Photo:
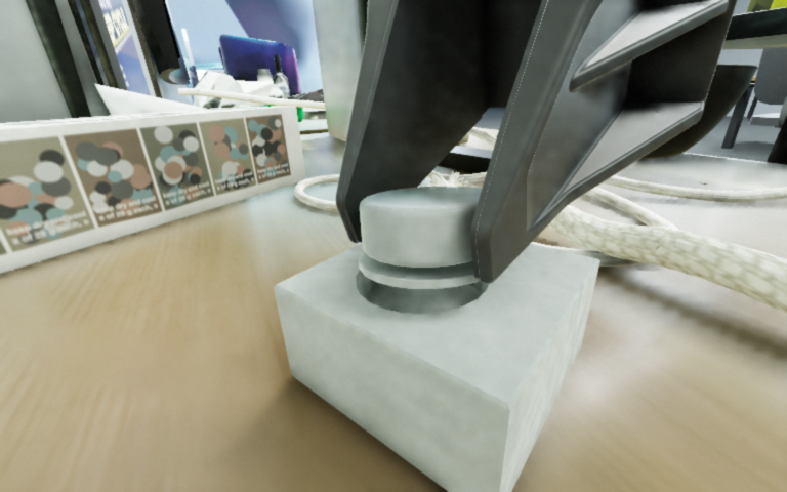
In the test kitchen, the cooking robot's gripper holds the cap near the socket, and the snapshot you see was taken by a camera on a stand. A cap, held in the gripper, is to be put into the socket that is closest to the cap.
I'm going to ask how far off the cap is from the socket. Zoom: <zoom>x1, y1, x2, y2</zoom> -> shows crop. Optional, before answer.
<zoom>310, 170, 610, 470</zoom>
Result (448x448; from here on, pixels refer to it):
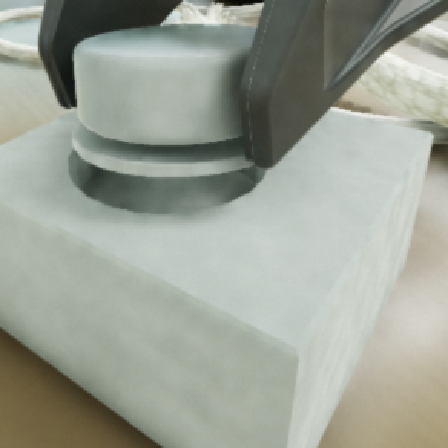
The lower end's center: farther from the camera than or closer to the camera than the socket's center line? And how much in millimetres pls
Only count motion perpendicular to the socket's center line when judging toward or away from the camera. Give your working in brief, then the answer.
Lower end at x=179, y=134, socket at x=167, y=155
Gap along the axis ≈ 5.9 mm
Pushed straight in, it lands at x=178, y=170
Its miss has a component of 14.8 px closer to the camera
Scale that way ≈ 3.26 px/mm
Offset = 14.8 / 3.26 = 4.5 mm
Final answer: 4.5 mm closer
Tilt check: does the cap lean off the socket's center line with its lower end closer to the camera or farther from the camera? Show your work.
If it were straight, the cap would be seen about 63° from end-on
It's seen about 70° from end-on
Its rear end leans 70 - 63 = 7° farther from the camera, so its lower end points closer to the camera
Final answer: closer
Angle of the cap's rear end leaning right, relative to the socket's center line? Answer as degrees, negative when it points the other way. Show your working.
Lower end at x=179, y=134
10 mm back along its center line: x=177, y=66
If it were straight, that would be at x=179, y=69
The difference has a component of 1.6 px left
At about 7.35 px/mm, that's 1.6 / 7.35 = 0.2 mm
Its rear end leans asin(0.2 / 10) = 1° that way, so its lower end points right
Final answer: -1
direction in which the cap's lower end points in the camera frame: [0.05, 0.96, 0.29]
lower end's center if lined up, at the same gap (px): x=166, y=121
